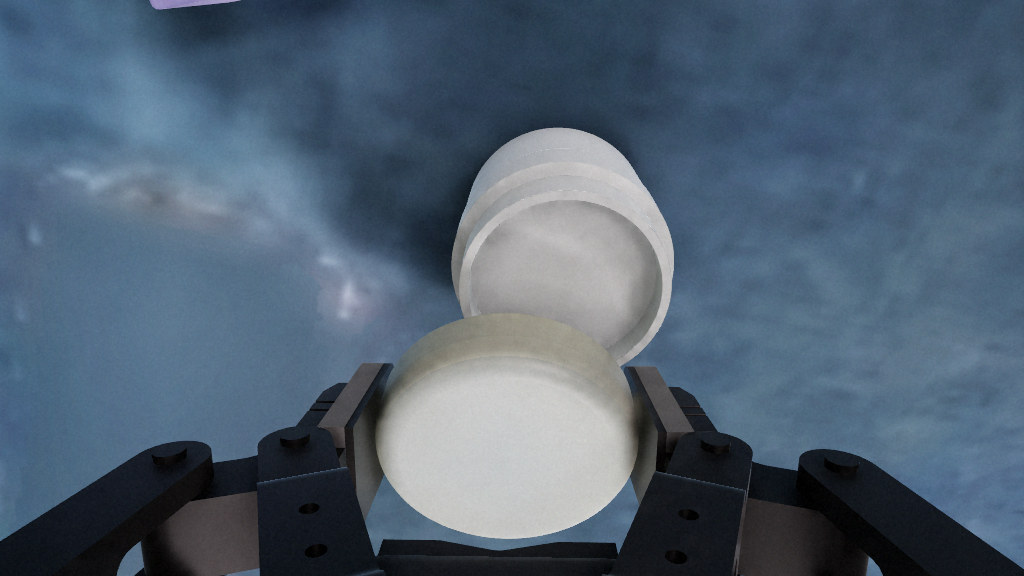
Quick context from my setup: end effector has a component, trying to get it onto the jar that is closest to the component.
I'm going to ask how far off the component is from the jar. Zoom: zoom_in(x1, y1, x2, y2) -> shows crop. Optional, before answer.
zoom_in(180, 16, 740, 576)
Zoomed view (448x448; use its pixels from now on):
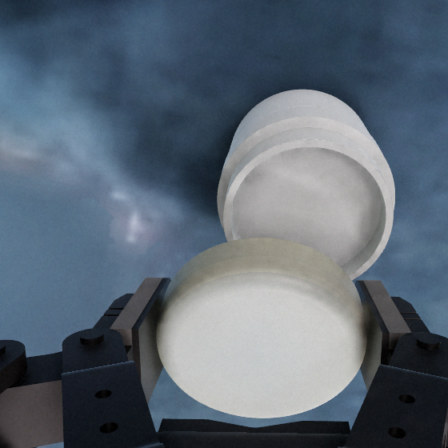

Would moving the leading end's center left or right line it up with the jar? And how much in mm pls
12.8 mm right

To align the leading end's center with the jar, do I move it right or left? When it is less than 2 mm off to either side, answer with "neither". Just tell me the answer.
Right

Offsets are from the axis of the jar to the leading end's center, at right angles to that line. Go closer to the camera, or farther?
Closer.

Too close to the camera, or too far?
Too far.

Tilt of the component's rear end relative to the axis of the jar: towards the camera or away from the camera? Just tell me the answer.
Away

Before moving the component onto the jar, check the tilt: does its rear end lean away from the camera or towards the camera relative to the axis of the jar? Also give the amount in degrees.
6.0° away

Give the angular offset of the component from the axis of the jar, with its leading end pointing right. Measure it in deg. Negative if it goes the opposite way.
-0.2

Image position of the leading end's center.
(262, 318)

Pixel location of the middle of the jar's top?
(307, 221)

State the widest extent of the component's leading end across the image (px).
199

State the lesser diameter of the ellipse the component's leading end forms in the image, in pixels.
149

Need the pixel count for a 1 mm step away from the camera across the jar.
3.5

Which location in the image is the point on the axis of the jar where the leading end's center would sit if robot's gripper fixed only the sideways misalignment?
(308, 227)

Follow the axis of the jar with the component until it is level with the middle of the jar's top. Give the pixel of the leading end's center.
(262, 311)
